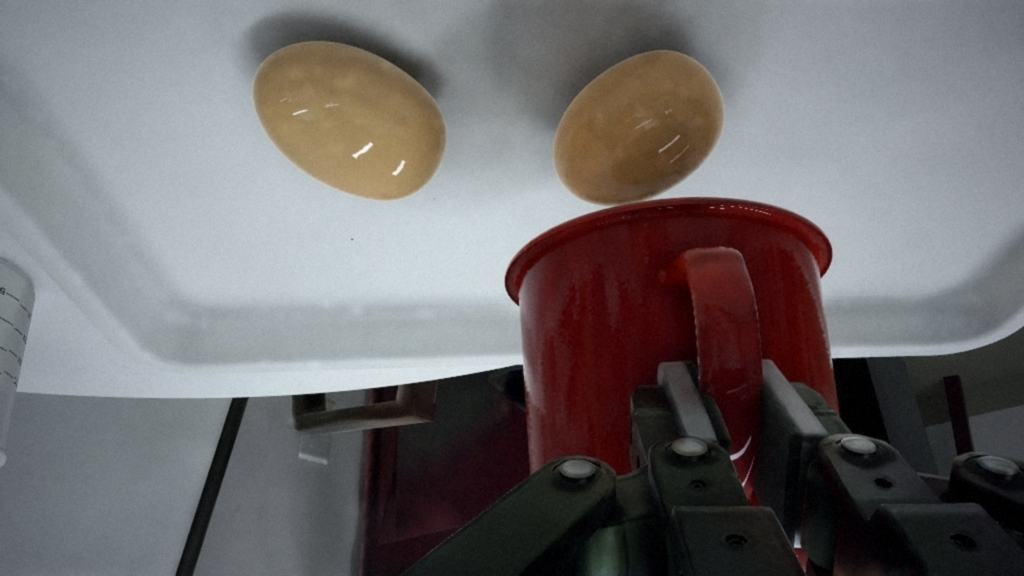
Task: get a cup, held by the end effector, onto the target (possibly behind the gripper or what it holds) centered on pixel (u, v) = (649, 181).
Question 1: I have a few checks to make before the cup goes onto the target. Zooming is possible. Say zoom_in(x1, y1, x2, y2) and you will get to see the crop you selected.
zoom_in(400, 30, 820, 450)
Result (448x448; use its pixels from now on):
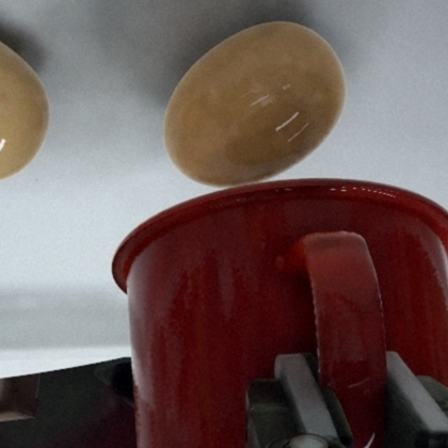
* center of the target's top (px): (266, 161)
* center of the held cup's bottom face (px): (278, 254)
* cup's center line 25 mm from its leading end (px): (287, 341)
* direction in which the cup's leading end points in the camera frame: [-0.02, -0.92, 0.38]
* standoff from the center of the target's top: 34.9 mm
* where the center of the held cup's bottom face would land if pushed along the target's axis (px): (263, 153)
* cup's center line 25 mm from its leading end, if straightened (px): (290, 337)
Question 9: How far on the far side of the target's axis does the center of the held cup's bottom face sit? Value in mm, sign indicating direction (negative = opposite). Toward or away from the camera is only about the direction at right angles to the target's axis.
-4.1
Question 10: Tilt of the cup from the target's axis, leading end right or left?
right
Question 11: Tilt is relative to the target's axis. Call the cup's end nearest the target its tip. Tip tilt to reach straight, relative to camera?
7° away from the camera.
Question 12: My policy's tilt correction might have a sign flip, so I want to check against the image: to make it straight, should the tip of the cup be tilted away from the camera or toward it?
The tip should be tilted away from the camera.
